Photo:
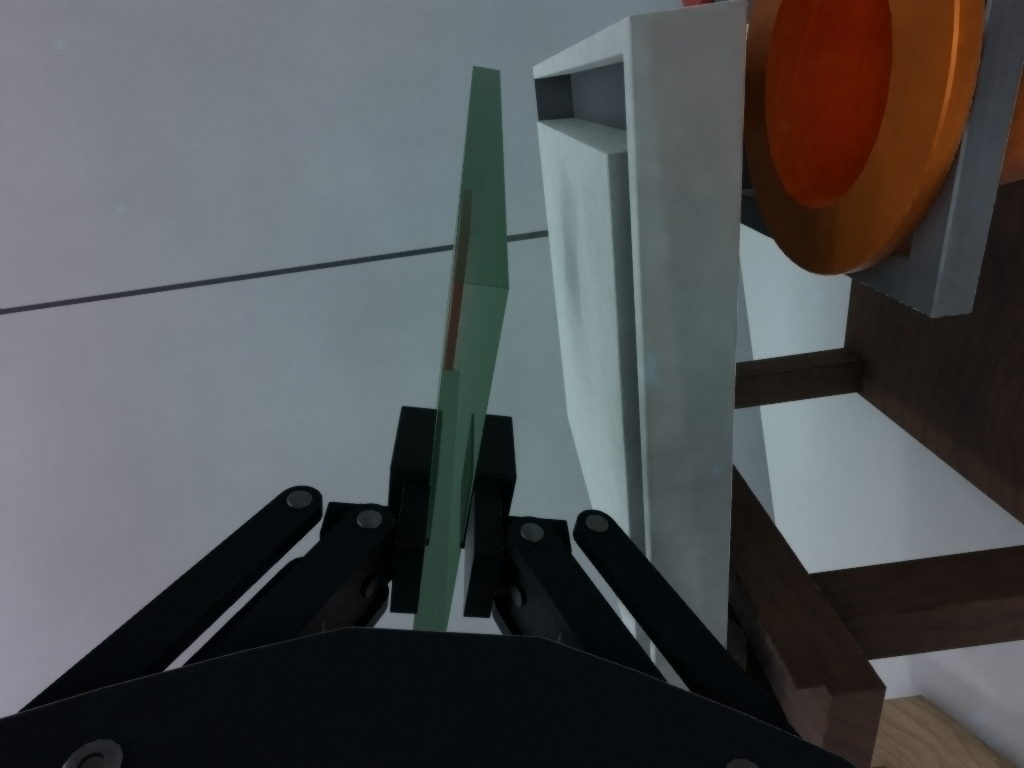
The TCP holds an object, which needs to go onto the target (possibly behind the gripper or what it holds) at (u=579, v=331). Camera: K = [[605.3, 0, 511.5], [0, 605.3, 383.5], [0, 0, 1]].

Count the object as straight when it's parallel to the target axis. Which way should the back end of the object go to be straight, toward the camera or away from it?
Away from the camera, by 7°.
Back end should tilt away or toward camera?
away
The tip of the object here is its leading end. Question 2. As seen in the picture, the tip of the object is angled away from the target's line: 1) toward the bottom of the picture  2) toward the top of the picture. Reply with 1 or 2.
1
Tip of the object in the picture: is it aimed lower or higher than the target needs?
lower
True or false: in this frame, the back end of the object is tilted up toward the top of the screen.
True
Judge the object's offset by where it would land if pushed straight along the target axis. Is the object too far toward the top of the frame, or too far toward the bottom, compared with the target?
Too far toward the top
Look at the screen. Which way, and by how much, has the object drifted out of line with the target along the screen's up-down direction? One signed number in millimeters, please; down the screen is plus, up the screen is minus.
-1 mm
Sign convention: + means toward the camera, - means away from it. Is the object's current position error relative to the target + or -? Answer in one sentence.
The error is +.
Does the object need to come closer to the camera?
No.
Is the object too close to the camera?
Yes.
